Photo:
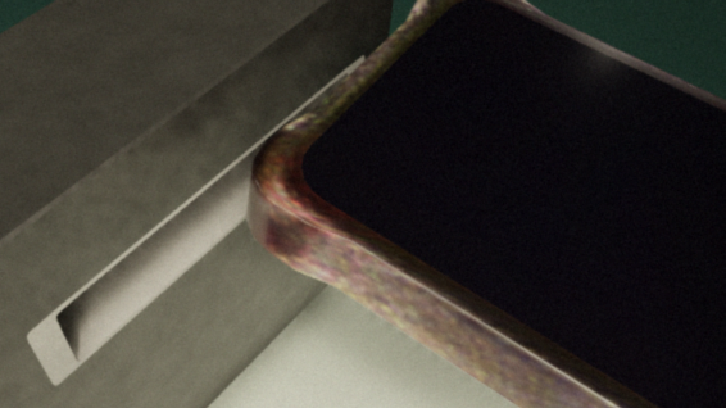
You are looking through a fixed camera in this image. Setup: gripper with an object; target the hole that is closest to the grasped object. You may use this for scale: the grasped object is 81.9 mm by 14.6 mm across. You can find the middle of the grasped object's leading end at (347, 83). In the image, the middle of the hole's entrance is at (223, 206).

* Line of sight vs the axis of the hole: 60 degrees
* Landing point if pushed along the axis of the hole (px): (326, 73)
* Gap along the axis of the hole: 5.3 mm
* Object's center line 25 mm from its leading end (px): (453, 141)
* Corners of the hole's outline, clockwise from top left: (54, 315), (348, 70), (343, 127), (77, 363)
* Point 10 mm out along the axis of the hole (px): (259, 229)
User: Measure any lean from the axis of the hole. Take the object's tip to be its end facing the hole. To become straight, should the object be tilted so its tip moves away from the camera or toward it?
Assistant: It should be tilted so its tip moves away from the camera.
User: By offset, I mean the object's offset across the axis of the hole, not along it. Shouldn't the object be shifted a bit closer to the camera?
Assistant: Yes
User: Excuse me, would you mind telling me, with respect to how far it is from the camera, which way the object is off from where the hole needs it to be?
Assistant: Too far from the camera
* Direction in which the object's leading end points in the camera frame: [-0.79, -0.54, 0.30]
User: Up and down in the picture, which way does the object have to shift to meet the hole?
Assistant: Down
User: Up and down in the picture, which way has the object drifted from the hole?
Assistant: Up
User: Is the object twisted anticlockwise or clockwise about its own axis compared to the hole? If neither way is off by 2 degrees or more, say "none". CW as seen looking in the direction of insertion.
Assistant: none
